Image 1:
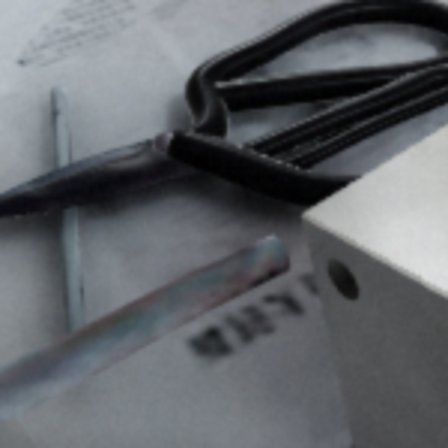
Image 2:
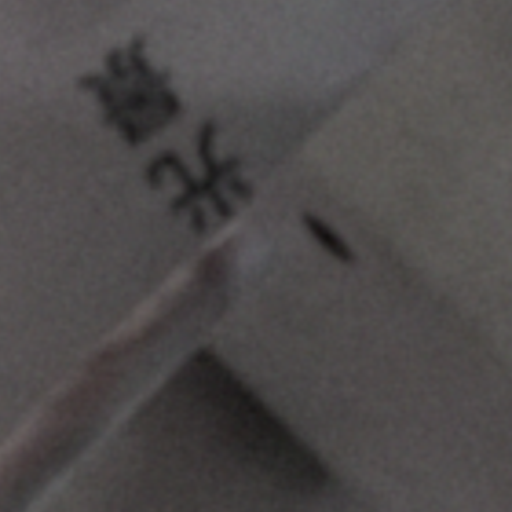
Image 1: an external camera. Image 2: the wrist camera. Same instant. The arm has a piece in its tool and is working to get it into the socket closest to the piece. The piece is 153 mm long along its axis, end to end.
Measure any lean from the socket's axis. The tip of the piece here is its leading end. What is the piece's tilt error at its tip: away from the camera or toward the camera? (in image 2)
The tip is off by 5.7° away from the camera.
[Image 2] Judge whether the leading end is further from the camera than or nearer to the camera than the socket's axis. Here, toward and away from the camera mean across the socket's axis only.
nearer
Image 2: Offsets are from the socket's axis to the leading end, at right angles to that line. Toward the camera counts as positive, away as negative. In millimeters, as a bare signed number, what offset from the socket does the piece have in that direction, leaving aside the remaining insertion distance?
6
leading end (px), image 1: (279, 253)
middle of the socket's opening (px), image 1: (342, 279)
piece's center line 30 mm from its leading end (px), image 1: (44, 374)
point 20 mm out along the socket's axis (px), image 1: (210, 368)
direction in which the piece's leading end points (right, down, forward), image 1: [0.76, -0.45, 0.48]
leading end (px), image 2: (256, 246)
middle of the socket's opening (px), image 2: (328, 238)
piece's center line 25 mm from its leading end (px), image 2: (20, 478)
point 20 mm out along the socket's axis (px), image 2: (145, 417)
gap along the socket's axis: 6 mm
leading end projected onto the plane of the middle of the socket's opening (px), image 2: (310, 193)
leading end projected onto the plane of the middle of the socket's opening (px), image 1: (316, 230)
